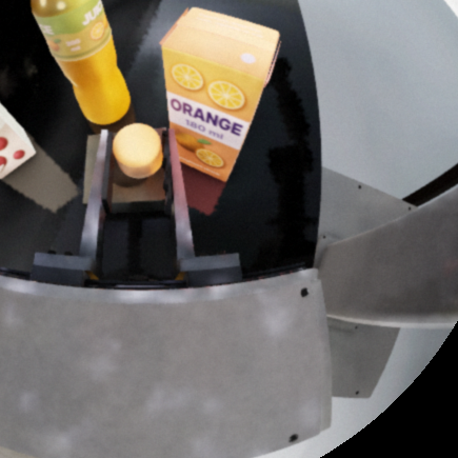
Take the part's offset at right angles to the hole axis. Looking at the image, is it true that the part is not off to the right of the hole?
No
